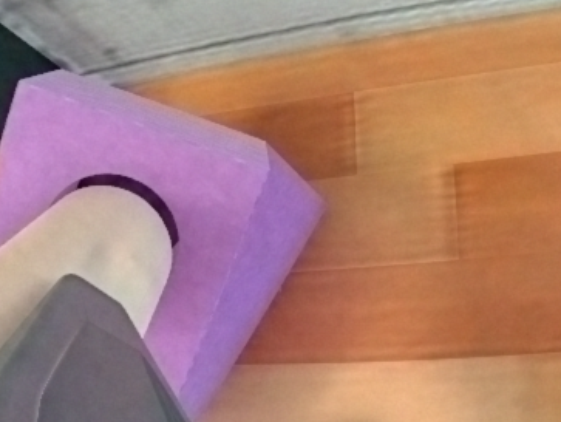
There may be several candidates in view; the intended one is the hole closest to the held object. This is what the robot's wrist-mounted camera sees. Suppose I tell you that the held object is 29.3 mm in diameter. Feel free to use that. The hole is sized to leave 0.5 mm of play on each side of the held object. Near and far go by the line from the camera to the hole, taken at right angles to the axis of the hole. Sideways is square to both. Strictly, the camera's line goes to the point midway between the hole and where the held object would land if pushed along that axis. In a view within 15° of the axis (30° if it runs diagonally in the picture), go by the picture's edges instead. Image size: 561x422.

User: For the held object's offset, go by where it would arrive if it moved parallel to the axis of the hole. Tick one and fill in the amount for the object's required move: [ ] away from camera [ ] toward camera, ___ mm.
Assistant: Toward camera, 2 mm

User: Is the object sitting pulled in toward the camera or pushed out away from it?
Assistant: Pushed out away from the camera, 2 mm.

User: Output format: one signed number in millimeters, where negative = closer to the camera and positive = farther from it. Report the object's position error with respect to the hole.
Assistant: 2

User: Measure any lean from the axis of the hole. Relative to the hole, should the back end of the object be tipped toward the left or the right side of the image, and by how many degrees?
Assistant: Toward the right side, 1.9 degrees

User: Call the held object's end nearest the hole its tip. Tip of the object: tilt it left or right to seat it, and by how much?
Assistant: Left by 1.9°
